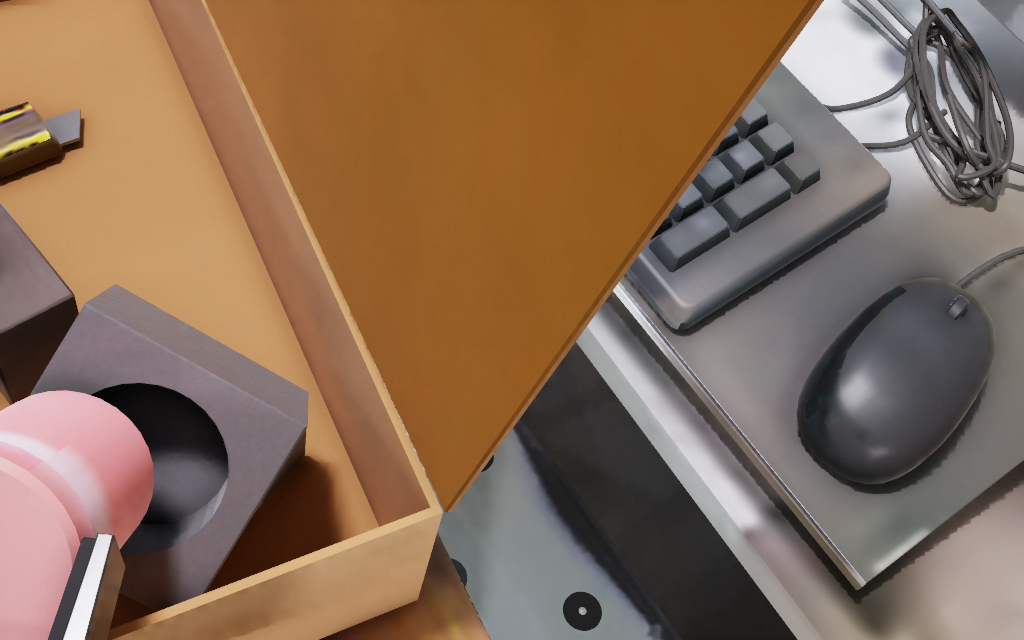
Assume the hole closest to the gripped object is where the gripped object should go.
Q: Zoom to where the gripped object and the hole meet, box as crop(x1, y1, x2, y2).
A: crop(0, 280, 360, 640)
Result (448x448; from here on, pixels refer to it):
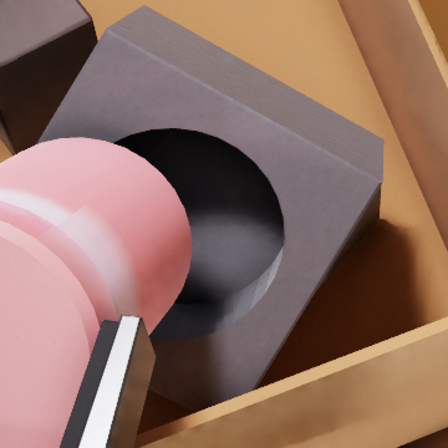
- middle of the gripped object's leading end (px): (82, 242)
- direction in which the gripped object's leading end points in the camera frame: [-0.05, -0.16, 0.99]
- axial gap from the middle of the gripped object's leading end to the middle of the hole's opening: 4.5 mm
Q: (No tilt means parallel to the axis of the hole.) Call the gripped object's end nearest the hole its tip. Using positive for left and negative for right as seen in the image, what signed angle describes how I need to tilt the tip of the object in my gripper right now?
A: 8°
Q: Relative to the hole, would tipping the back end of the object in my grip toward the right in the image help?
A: Yes
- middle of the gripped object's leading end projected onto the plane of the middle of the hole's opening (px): (86, 237)
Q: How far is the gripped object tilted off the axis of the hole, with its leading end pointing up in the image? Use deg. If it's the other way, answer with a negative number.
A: 1
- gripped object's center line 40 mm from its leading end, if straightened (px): (40, 295)
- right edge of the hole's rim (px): (284, 230)
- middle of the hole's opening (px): (171, 235)
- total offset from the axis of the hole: 19.9 mm
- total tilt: 8 degrees
